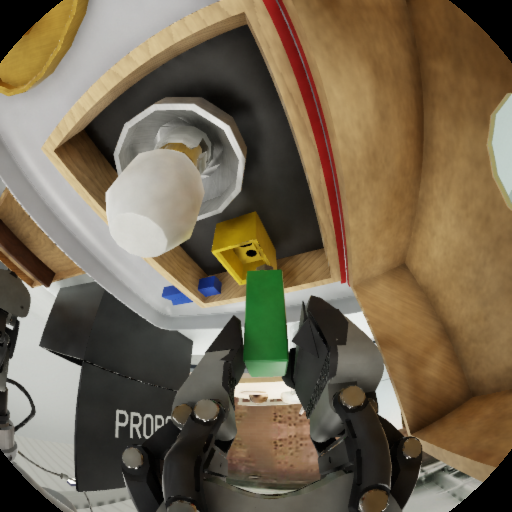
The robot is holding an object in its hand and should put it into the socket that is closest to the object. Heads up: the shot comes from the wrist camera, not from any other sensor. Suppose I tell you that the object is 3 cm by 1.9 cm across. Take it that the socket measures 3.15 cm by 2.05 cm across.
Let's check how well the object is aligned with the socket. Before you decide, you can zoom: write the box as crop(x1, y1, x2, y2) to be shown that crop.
crop(170, 180, 370, 380)
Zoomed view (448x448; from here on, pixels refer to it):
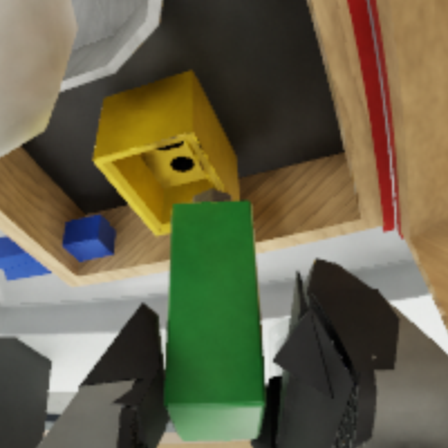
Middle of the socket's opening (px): [171, 191]
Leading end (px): [213, 214]
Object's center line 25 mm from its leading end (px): [215, 297]
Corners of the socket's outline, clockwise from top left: [104, 164], [187, 141], [231, 215], [159, 231]
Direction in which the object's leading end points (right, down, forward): [0.01, -0.72, 0.69]
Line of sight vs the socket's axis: 53°
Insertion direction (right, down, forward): [0.00, -0.77, 0.64]
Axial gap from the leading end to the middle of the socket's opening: 5.0 mm
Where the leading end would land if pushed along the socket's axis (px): [212, 199]
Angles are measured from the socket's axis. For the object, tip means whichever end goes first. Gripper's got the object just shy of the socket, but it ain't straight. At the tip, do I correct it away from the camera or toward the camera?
Toward
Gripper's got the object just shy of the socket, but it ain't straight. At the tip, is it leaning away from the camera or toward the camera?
Away
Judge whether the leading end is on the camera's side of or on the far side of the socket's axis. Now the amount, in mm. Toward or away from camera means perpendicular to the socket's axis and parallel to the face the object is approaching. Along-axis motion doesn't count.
3.4 mm to the far side
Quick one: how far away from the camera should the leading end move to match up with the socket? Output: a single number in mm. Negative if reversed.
-3.4
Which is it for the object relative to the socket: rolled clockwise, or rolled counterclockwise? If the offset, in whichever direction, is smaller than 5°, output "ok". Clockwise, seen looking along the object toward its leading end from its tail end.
Clockwise
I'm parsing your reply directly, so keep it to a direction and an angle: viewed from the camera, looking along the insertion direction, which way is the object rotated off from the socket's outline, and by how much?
clockwise 17°
